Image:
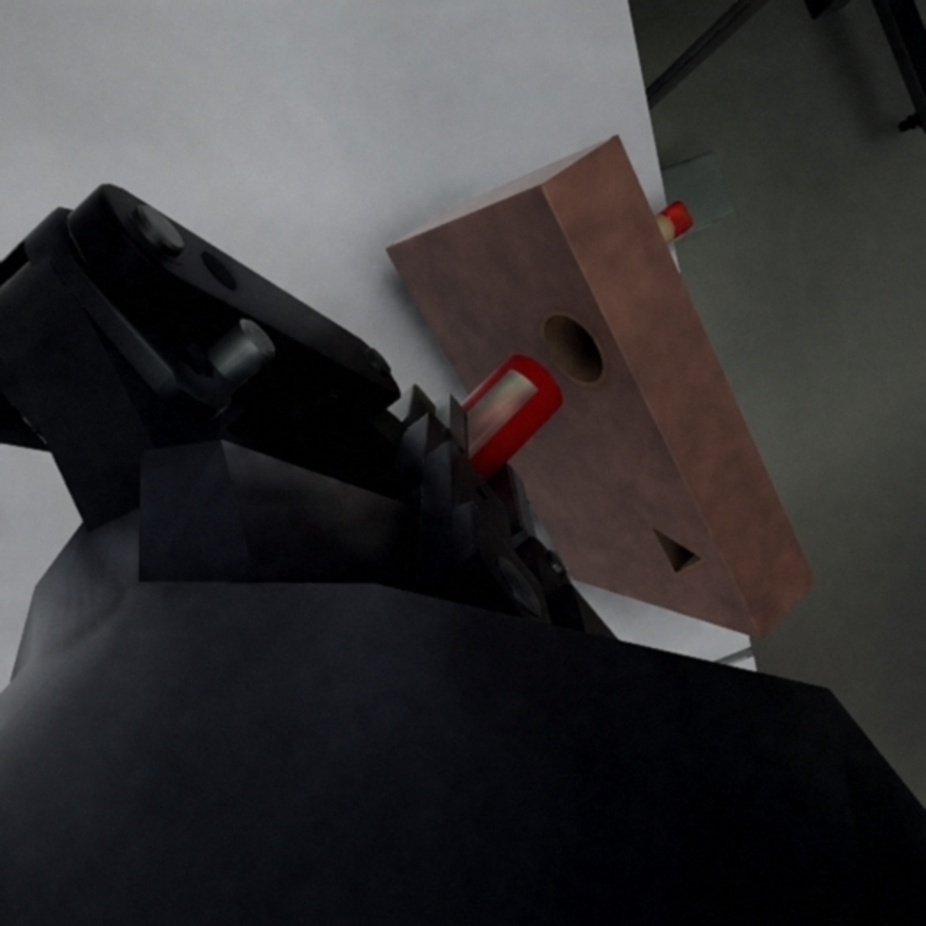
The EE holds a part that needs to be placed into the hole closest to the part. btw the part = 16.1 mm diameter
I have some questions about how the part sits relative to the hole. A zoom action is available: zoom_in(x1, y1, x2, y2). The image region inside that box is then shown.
zoom_in(420, 240, 660, 480)
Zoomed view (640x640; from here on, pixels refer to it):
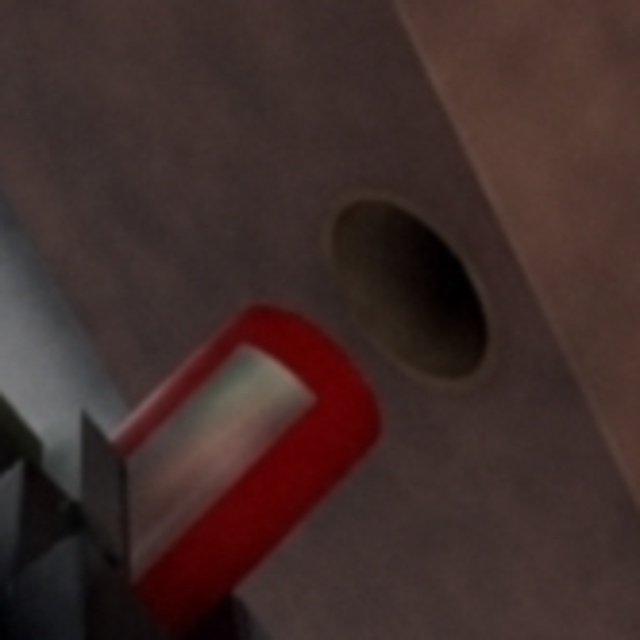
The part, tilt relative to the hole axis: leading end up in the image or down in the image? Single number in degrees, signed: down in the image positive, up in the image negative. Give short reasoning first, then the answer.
Leading end at (308, 377)
20 mm back along its center line: (153, 532)
If it were straight, that would be at (137, 510)
The difference has a component of 27.0 px down in the image
At about 12.26 px/mm, that's 27.0 / 12.26 = 2.2 mm
Its rear end leans asin(2.2 / 20) = 6° that way, so its leading end points up in the image
=> -6
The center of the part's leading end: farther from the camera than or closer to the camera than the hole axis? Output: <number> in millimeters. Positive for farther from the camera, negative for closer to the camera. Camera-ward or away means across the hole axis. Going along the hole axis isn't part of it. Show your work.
Leading end at (308, 377), hole at (408, 291)
Gap along the axis ≈ 11.6 mm
Pushed straight in, it lands at (401, 304)
Its miss has a component of 13.8 px farther from the camera
Scale that way ≈ 6.27 px/mm
Offset = 13.8 / 6.27 = 2.2 mm
=> +2.2
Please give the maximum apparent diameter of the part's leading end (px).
190
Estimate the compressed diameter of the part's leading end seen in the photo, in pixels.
88
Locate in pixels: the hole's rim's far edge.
(364, 325)
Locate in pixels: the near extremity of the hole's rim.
(455, 254)
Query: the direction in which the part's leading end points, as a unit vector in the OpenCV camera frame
[0.66, -0.67, 0.34]
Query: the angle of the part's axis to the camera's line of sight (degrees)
63
